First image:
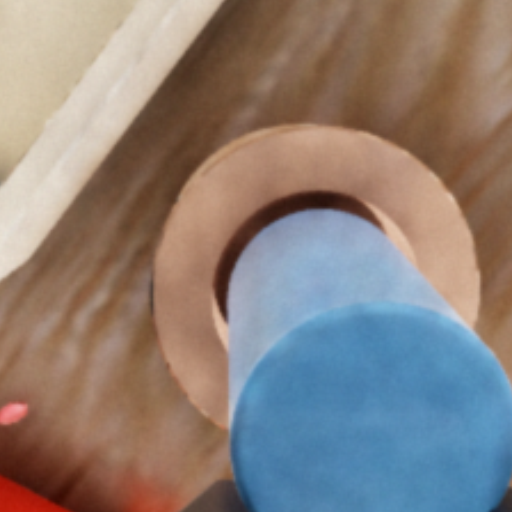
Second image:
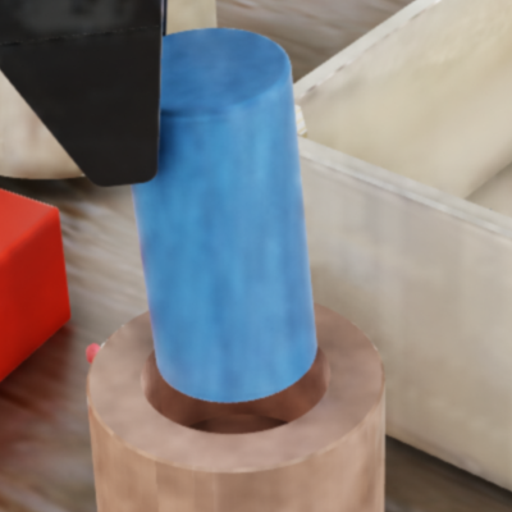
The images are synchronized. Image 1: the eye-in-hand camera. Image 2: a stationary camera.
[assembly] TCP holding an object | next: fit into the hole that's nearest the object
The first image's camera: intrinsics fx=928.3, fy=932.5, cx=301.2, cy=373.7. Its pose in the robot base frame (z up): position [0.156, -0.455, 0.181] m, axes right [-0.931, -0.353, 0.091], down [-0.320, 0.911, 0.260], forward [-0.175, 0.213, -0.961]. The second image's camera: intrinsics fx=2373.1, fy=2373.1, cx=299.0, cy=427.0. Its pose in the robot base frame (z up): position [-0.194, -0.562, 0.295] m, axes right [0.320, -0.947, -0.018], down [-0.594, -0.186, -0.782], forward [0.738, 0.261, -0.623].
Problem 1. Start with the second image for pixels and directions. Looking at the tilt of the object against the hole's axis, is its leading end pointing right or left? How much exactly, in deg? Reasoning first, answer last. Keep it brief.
Leading end at (237, 355)
50 mm back along its center line: (210, 119)
If it were straight, that would be at (227, 119)
The difference has a component of 16.5 px left
At about 5.88 px/mm, that's 16.5 / 5.88 = 2.8 mm
Its rear end leans asin(2.8 / 50) = 3° that way, so its leading end points right
Answer: 3° right
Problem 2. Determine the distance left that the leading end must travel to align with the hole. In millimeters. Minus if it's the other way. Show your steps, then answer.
Leading end at (237, 355), hole at (235, 375)
Gap along the axis ≈ 4.4 mm
Pushed straight in, it lands at (237, 374)
Its miss has a component of 2.2 px right
Scale that way ≈ 5.43 px/mm
Offset = 2.2 / 5.43 = 0.4 mm
Answer: +0.4
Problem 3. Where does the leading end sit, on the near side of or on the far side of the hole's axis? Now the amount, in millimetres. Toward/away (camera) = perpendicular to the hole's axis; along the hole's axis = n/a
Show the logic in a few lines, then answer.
The second image: leading end at (237, 355), hole at (235, 375)
The first image: leading end at (319, 301), hole at (317, 298)
Let g be the gap along the axis, d the offset away from the second image's camera, and s the offset to the right in the second image
s ≈ 0.4 mm
In the second image it looks 3.6 mm out along the axis: 0.8 g + 0.6 d = 3.6
In the first image it looks 0.1 mm across the axis (right is positive): -0.87 d + 0.5 s = 0.1
Solving: g = 4.4 mm, d = 0.1 mm
Answer: 0.1 mm to the far side
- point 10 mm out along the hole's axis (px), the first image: (324, 310)
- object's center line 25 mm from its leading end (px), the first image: (338, 345)
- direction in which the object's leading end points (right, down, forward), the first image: [-0.08, -0.31, 0.95]
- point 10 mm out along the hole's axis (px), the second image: (233, 331)
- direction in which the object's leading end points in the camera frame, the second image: [0.07, 0.79, 0.61]
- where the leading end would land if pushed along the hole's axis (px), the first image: (316, 296)
